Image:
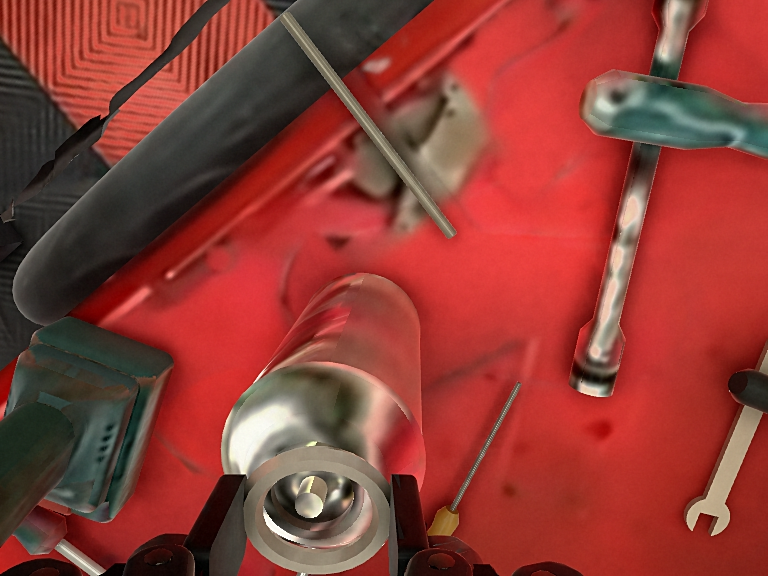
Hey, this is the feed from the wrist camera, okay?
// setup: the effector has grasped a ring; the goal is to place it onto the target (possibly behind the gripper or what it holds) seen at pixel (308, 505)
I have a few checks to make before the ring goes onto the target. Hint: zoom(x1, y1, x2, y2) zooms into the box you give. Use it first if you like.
zoom(180, 316, 440, 576)
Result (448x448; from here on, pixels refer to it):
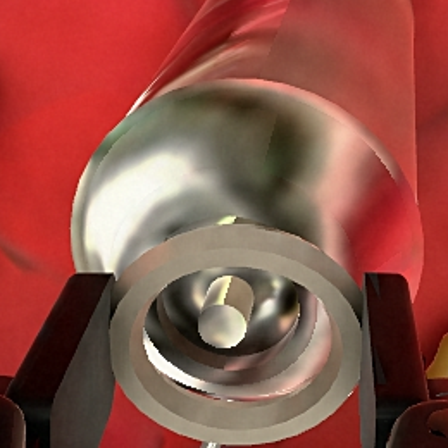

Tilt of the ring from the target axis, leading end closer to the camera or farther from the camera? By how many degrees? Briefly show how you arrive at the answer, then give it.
If it were straight, the ring would be seen about 34° from end-on
It's seen about 43° from end-on
Its tail end leans 43 - 34 = 9° farther from the camera, so its leading end points closer to the camera
Final answer: closer, 9°

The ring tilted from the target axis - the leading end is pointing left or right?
left

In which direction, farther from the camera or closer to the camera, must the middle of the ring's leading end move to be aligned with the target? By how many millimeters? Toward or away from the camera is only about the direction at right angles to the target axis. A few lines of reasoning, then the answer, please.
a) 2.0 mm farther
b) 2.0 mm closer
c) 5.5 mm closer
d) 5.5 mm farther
Leading end at x=239, y=324, target at x=221, y=326
Gap along the axis ≈ 6.4 mm
Pushed straight on, it lands at x=245, y=301
Its miss has a component of 30.2 px closer to the camera
Scale that way ≈ 5.52 px/mm
Offset = 30.2 / 5.52 = 5.5 mm
Final answer: d

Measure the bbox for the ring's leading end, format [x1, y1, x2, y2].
[109, 219, 367, 420]

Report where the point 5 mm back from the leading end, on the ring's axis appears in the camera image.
x=236, y=348

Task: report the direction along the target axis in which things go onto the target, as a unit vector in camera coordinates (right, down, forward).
[0.05, -0.23, 0.97]

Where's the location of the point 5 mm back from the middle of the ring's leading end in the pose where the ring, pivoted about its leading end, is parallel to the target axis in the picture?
x=234, y=344
